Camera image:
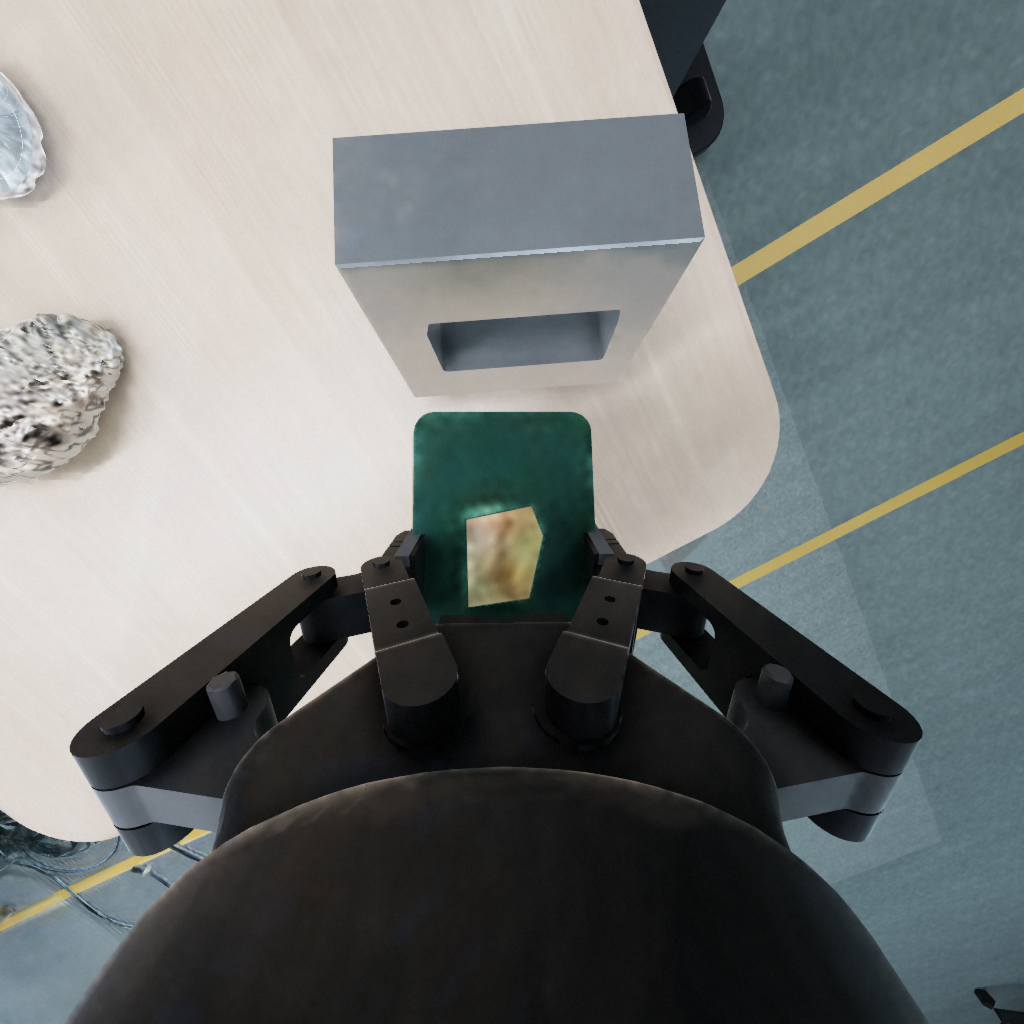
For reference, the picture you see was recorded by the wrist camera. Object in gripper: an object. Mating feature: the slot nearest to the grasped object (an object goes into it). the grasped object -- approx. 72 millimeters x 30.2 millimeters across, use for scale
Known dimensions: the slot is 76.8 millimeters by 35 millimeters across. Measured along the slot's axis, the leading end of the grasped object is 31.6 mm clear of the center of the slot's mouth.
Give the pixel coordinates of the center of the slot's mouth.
[522, 344]

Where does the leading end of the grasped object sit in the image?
[501, 422]

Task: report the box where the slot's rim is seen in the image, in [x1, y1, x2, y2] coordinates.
[423, 309, 624, 372]

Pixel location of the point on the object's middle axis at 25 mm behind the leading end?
[502, 479]

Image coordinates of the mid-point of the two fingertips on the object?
[505, 541]

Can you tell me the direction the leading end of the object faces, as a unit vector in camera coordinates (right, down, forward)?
[-0.02, -0.99, 0.13]

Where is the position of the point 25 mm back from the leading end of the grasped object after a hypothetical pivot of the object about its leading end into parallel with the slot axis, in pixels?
[506, 478]

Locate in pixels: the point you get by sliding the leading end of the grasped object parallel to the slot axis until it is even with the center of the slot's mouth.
[496, 353]

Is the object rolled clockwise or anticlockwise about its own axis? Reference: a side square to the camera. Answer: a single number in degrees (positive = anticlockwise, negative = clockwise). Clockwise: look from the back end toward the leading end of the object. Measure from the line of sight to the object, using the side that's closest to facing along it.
0

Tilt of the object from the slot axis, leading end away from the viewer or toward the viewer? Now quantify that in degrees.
0°

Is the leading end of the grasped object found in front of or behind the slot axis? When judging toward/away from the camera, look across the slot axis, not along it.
Behind

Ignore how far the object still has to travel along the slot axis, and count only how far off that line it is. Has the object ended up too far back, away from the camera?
Yes

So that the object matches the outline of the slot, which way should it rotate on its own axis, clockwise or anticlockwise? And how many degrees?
1° anticlockwise

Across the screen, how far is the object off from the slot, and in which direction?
11.8 mm to the left

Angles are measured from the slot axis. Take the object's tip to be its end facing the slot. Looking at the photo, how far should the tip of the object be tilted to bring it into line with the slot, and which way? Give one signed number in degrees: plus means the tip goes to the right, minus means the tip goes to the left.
-4°

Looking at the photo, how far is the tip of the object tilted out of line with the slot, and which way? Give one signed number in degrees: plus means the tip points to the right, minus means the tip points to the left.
4°
